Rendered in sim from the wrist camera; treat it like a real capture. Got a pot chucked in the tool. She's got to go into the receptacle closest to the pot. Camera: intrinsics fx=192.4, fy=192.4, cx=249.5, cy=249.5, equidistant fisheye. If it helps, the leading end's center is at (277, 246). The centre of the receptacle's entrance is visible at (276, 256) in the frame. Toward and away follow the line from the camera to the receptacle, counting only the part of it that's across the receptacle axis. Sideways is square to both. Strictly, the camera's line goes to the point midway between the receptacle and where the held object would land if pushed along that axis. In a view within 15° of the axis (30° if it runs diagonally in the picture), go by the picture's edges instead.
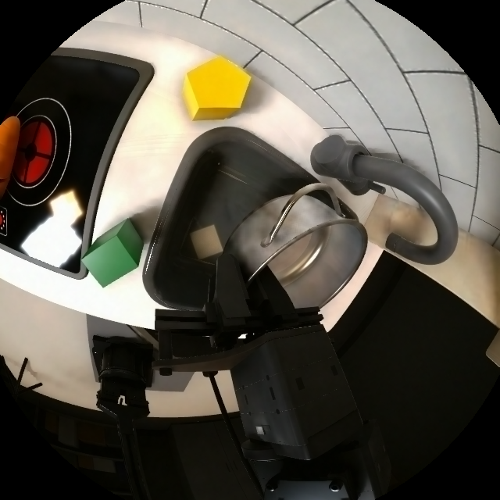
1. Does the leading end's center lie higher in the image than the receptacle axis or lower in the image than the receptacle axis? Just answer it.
Higher
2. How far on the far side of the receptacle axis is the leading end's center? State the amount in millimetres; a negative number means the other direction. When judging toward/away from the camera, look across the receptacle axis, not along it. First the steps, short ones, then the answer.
Leading end at (277, 246), receptacle at (276, 256)
Gap along the axis ≈ 12.8 mm
Pushed straight in, it lands at (270, 240)
Its miss has a component of 14.9 px closer to the camera
Scale that way ≈ 0.77 px/mm
Offset = 14.9 / 0.77 = 19.4 mm
=> -19.4
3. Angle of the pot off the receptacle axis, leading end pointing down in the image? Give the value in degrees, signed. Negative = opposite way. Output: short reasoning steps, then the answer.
Leading end at (277, 246)
50 mm back along its center line: (307, 285)
If it were straight, that would be at (310, 274)
The difference has a component of 10.2 px down in the image
At about 1.34 px/mm, that's 10.2 / 1.34 = 7.6 mm
Its back end leans asin(7.6 / 50) = 9° that way, so its leading end points up in the image
=> -9
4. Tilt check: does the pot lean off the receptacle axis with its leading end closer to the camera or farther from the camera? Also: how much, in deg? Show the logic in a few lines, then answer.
Leading end at (277, 246)
50 mm back along its center line: (307, 285)
If it were straight, that would be at (310, 274)
The difference has a component of 7.3 px farther from the camera
At about 0.79 px/mm, that's 7.3 / 0.79 = 9.2 mm
Its back end leans asin(9.2 / 50) = 11° that way, so its leading end points closer to the camera
=> Closer, 11°
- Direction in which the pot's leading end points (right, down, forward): [-0.39, -0.62, 0.68]
